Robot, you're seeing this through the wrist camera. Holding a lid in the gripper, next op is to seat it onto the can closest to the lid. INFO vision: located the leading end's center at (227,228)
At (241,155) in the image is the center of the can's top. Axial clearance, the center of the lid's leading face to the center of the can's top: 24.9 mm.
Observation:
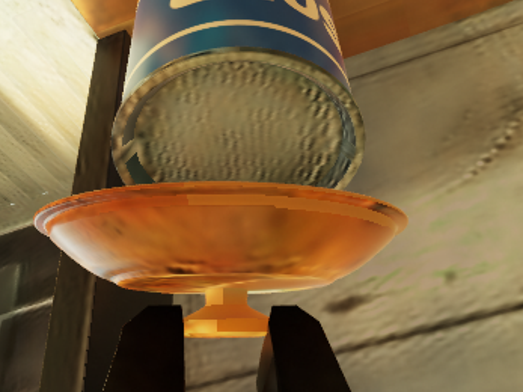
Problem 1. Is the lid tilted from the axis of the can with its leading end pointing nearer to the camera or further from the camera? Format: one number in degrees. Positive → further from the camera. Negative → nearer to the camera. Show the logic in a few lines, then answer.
If it were straight, the lid would be seen about 53° from end-on
It's seen about 79° from end-on
Its back end leans 79 - 53 = 26° further from the camera, so its leading end points nearer to the camera
Answer: -26

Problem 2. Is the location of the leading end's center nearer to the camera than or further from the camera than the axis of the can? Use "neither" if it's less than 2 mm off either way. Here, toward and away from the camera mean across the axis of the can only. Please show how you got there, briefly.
Leading end at (227,228), can at (241,155)
Gap along the axis ≈ 24.9 mm
Pushed straight on, it lands at (226,153)
Its miss has a component of 2.4 px nearer to the camera
Scale that way ≈ 2.63 px/mm
Offset = 2.4 / 2.63 = 0.9 mm
Answer: neither

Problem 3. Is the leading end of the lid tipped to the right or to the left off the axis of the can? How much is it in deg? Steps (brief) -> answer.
Leading end at (227,228)
20 mm back along its center line: (226,315)
If it were straight, that would be at (229,303)
The difference has a component of 4.0 px to the left
At about 4.59 px/mm, that's 4.0 / 4.59 = 0.9 mm
Its back end leans asin(0.9 / 20) = 3° that way, so its leading end points to the right
Answer: Right, 3°

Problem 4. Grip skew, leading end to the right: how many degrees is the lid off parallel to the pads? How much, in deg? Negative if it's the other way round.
0

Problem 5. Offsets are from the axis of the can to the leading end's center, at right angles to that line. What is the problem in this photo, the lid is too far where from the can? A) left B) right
A
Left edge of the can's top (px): (111,159)
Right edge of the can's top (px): (366,151)
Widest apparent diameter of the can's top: 256 px
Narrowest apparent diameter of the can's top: 179 px
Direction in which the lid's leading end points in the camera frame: [-0.02, -0.96, 0.30]
